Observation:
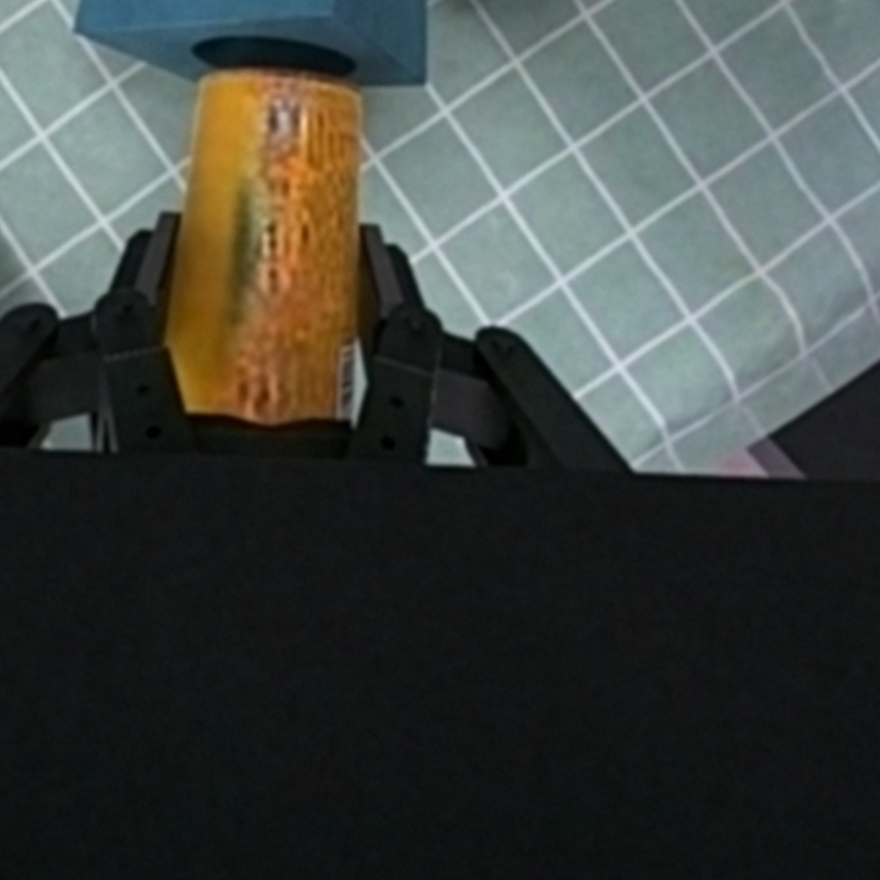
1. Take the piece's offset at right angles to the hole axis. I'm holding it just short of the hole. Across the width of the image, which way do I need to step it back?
To the left.
